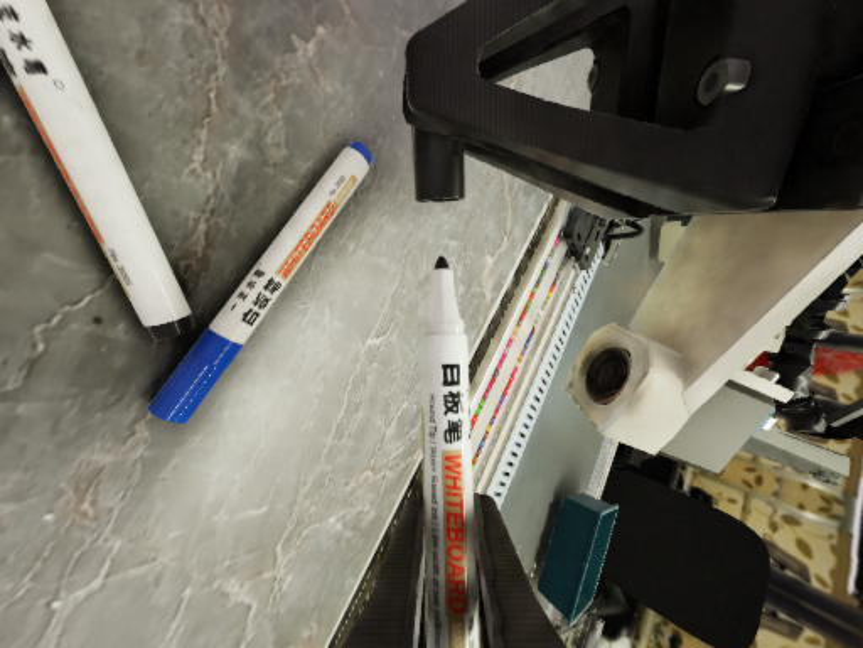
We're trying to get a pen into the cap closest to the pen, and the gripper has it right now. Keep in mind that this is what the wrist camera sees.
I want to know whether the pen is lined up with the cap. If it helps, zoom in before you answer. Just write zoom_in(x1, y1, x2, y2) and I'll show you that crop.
zoom_in(350, 190, 540, 380)
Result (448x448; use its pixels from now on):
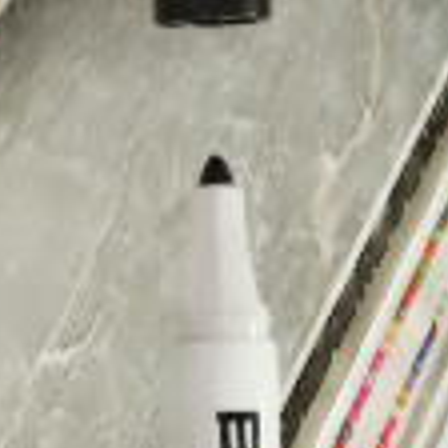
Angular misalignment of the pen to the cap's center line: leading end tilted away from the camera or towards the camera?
away
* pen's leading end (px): [215, 153]
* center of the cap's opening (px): [212, 23]
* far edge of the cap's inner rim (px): [212, 26]
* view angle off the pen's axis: 73°
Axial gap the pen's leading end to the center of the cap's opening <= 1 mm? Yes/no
no
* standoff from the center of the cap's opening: 15.3 mm
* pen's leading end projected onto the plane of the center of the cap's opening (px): [210, 22]
